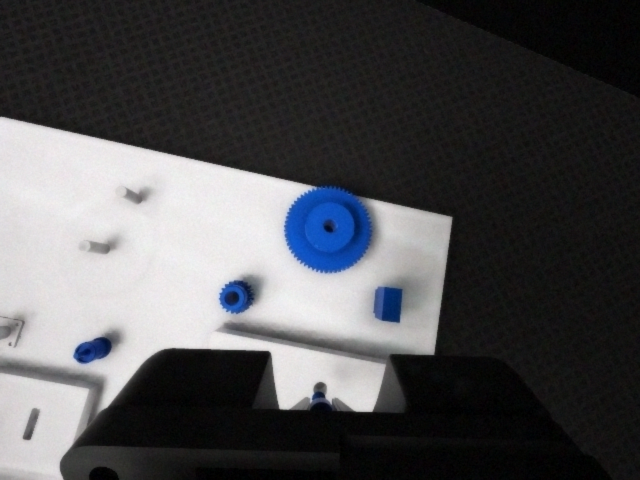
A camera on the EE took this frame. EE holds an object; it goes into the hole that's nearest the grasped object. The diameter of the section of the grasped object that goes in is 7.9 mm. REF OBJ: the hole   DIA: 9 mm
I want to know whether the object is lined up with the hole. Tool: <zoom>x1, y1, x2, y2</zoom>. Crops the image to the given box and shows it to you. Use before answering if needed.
<zoom>270, 350, 370, 450</zoom>
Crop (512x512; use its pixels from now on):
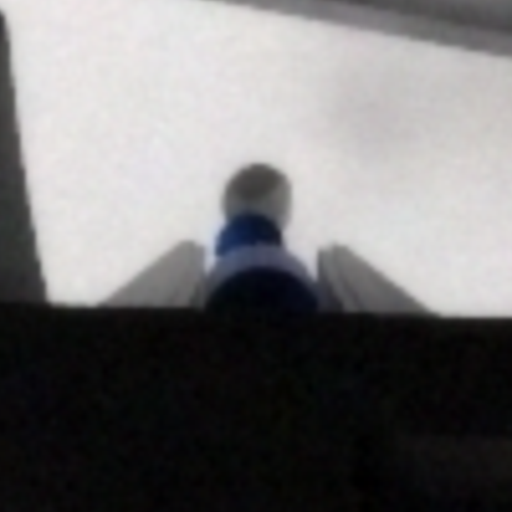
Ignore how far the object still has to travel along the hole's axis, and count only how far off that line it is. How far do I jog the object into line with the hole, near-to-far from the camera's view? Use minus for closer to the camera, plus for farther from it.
+2 mm
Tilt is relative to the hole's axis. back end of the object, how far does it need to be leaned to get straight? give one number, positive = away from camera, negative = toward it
+5.9°
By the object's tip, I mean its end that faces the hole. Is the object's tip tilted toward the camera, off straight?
No.
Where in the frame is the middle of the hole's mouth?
(259, 202)
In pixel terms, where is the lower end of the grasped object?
(249, 249)
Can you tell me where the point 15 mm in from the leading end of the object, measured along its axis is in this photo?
(256, 294)
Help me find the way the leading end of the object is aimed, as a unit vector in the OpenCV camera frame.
[-0.05, 0.24, 0.97]
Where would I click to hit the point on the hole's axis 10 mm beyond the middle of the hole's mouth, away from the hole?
(265, 234)
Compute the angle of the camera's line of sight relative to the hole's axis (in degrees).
20.0 deg
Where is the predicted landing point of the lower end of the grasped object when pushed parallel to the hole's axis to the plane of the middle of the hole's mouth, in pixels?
(238, 189)
